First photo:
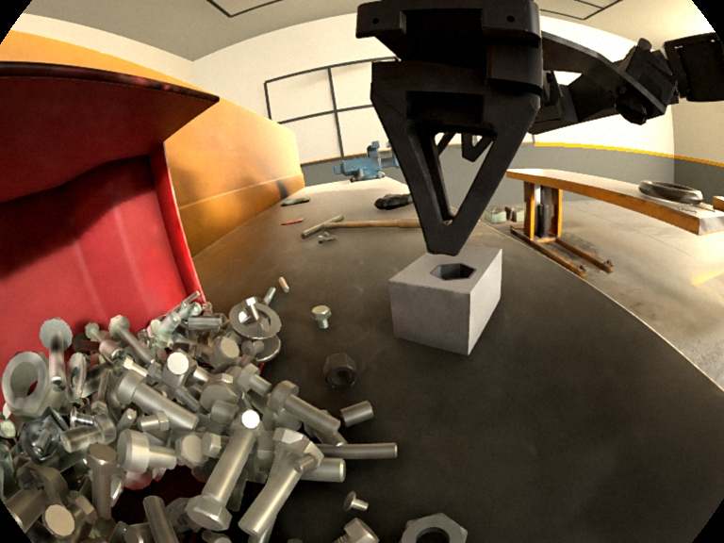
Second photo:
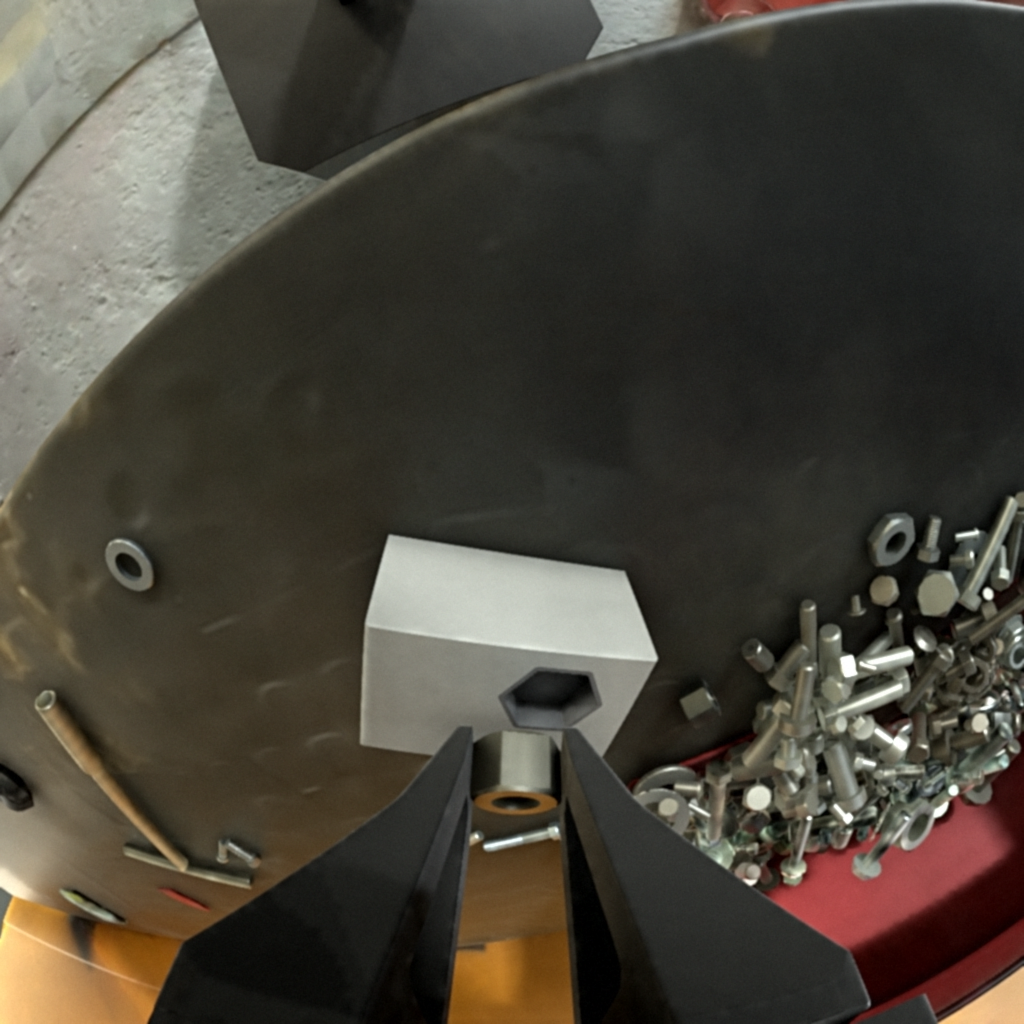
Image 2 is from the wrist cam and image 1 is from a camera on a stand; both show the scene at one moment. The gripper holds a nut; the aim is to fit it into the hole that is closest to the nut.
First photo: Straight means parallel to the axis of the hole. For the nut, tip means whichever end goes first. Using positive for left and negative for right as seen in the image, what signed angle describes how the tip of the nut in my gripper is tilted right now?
-11°
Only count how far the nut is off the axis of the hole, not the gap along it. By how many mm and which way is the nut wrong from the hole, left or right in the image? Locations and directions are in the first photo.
3 mm left
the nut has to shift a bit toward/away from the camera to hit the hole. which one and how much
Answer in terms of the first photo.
toward, 9 mm
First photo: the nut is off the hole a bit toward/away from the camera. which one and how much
away, 9 mm
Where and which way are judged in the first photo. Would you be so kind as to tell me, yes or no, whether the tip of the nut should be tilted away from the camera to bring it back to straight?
Yes
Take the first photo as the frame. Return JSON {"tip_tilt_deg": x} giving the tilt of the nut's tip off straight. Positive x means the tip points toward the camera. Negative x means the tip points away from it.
{"tip_tilt_deg": 6}
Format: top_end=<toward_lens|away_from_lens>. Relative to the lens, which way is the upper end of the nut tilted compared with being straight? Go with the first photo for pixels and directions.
top_end=away_from_lens
